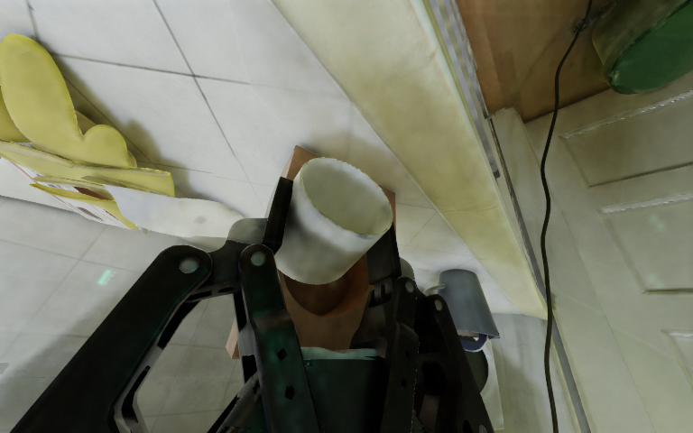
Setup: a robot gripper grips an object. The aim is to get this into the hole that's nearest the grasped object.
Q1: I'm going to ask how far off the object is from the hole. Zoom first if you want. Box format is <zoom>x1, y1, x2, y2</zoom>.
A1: <zoom>120, 100, 410, 390</zoom>
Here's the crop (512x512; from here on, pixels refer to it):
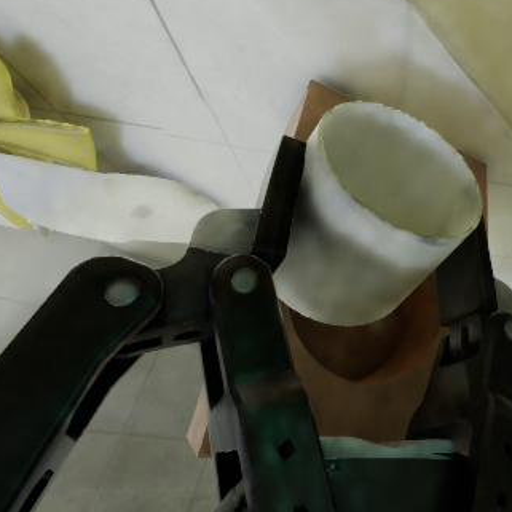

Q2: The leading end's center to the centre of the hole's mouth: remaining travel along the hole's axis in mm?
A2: 6.9 mm

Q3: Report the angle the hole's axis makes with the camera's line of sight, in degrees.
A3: 28.6

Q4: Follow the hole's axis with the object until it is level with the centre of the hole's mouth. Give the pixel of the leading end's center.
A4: (329, 257)

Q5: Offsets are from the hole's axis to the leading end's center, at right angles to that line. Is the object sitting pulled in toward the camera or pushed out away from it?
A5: Pulled in toward the camera, 9.0 mm.

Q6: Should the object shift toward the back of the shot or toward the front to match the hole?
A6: Toward the back

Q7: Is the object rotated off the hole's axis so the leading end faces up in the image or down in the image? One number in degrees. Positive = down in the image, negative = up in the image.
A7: 10.2

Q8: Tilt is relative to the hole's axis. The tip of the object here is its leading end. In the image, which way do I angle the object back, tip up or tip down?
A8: Tip up

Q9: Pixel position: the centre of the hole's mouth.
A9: (372, 298)

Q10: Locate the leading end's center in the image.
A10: (336, 253)

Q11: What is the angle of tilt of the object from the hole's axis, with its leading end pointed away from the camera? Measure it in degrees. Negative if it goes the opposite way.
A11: -6.8

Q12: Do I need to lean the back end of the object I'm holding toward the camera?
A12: Yes.
